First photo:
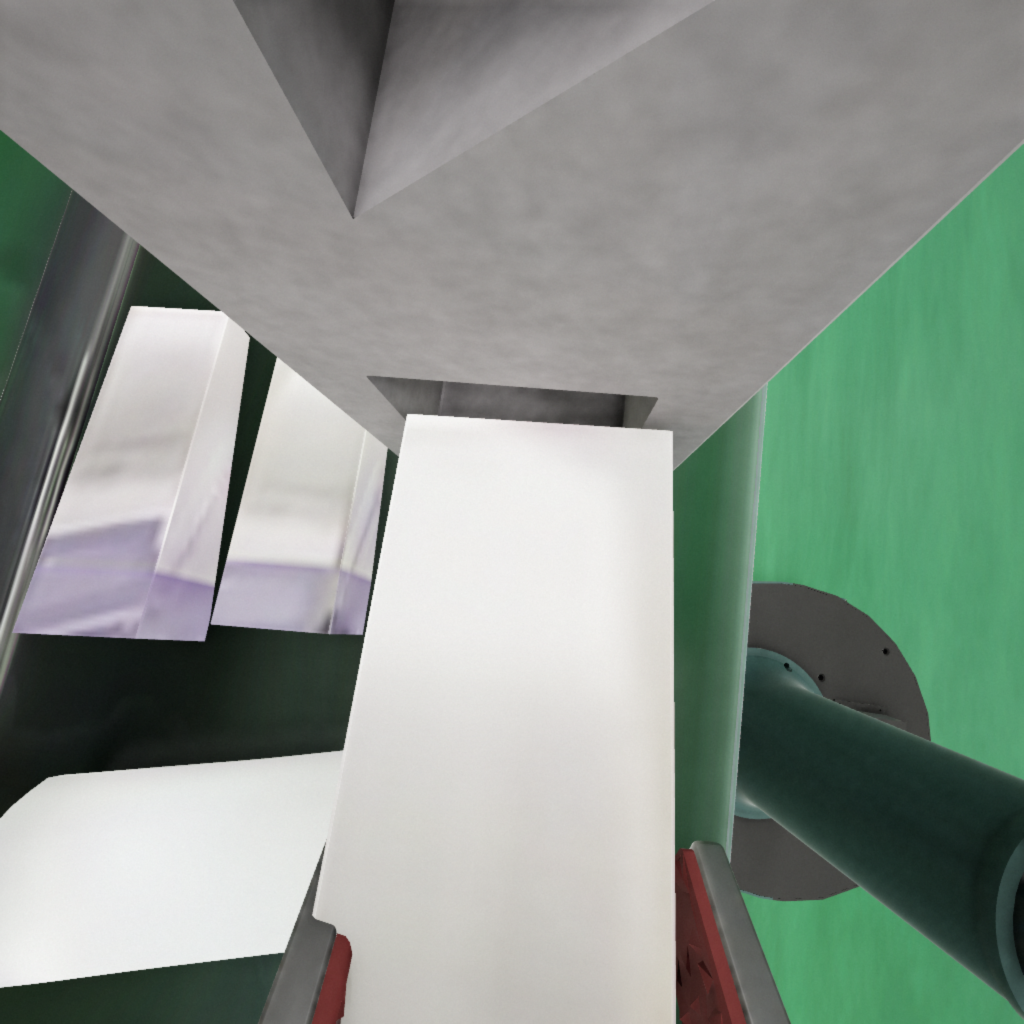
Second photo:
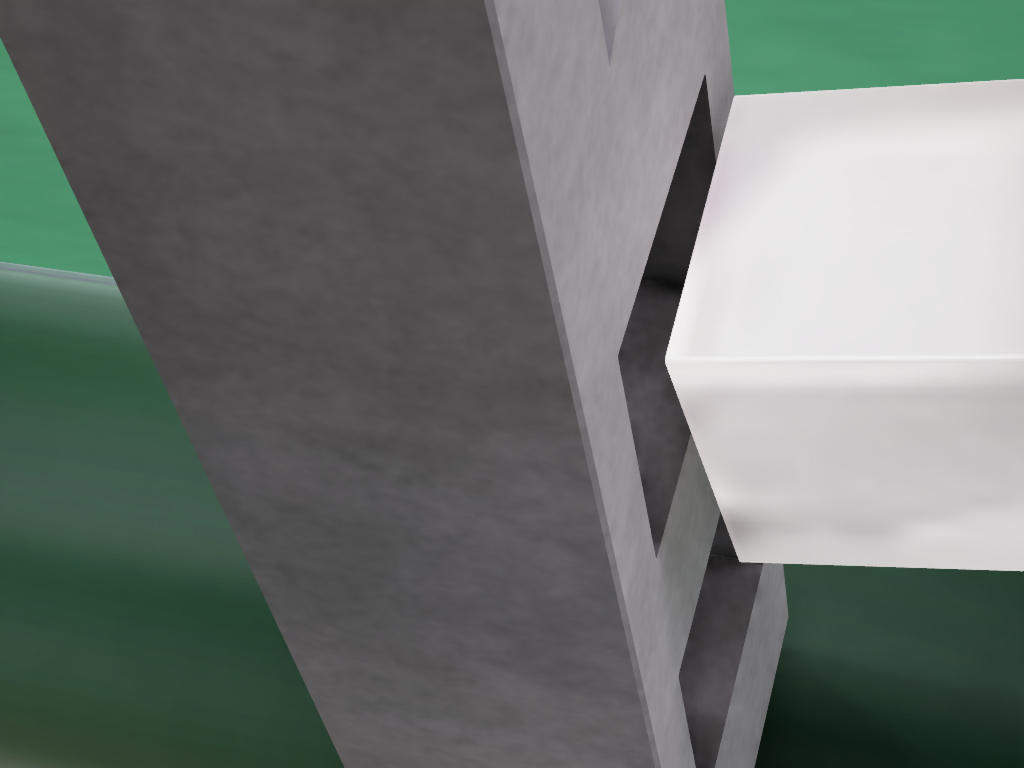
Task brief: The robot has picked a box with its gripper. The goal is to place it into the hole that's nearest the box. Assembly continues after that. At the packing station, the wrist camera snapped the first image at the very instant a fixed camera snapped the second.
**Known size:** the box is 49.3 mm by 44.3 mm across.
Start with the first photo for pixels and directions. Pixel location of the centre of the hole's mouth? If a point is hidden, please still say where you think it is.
[517, 430]

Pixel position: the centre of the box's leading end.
[536, 469]

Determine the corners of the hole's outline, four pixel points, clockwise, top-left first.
[365, 375], [659, 397], [619, 467], [432, 450]

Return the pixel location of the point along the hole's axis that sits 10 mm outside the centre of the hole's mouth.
[511, 474]

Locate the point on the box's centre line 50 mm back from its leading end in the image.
[515, 702]

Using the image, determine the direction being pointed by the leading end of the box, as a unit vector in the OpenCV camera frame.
[0.10, -0.95, 0.29]

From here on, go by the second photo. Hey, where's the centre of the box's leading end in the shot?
[737, 329]

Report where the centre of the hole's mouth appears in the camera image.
[680, 318]

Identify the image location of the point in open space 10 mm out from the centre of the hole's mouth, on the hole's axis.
[751, 326]

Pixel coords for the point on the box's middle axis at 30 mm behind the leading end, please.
[951, 327]

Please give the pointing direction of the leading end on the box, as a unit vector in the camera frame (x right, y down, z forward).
[-0.92, 0.00, 0.38]

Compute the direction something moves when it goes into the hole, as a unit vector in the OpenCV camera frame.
[-0.95, -0.12, 0.29]

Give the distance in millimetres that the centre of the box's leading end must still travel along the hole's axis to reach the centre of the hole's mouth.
6 mm

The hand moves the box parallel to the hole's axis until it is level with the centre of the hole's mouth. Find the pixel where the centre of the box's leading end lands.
[692, 324]

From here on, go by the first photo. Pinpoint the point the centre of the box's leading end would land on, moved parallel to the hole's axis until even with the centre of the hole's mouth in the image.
[539, 442]

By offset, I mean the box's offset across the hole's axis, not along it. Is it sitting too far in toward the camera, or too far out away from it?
Too far out away from it

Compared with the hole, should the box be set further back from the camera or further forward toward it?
Further forward

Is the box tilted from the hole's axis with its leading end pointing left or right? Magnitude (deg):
Left, 1°

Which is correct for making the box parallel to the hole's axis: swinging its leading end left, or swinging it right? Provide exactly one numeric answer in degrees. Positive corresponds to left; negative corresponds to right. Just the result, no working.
-1

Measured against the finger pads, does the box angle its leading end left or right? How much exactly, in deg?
0°

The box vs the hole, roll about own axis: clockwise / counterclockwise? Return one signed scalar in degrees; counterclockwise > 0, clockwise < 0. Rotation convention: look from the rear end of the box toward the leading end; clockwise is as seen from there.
-1

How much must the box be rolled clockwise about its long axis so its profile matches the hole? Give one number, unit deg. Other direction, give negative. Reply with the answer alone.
-1

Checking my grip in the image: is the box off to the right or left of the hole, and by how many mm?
Right, 5 mm

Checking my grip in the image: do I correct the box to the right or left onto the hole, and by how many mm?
Left, 5 mm

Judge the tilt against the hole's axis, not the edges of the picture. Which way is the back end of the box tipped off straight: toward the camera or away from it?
The back end is tipped toward the camera.

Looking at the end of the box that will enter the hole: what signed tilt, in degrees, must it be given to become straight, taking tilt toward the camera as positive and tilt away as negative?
9°
